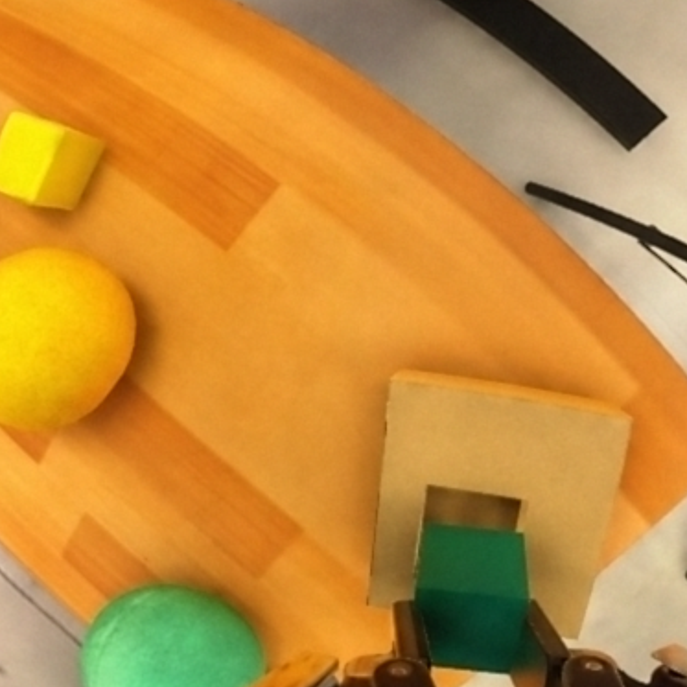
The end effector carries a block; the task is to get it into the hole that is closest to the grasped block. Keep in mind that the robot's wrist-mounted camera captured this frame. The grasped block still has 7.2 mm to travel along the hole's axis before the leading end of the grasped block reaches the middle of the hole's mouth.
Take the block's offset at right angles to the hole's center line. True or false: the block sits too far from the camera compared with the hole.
True

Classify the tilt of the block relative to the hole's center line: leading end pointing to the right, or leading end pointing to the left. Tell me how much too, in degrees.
0°

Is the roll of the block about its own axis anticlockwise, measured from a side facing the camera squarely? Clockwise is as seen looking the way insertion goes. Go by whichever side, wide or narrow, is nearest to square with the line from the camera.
no

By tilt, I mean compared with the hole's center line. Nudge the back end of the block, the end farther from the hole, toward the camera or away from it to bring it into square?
Toward the camera

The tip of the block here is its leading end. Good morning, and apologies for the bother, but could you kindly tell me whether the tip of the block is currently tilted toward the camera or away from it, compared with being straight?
Toward

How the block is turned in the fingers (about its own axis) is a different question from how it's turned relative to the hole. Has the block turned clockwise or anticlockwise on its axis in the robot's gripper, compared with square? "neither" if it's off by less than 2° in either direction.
neither
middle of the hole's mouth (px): (469, 540)
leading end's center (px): (468, 566)
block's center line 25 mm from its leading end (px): (466, 623)
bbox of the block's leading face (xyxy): [417, 521, 524, 607]
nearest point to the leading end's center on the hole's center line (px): (469, 549)
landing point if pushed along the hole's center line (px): (469, 556)
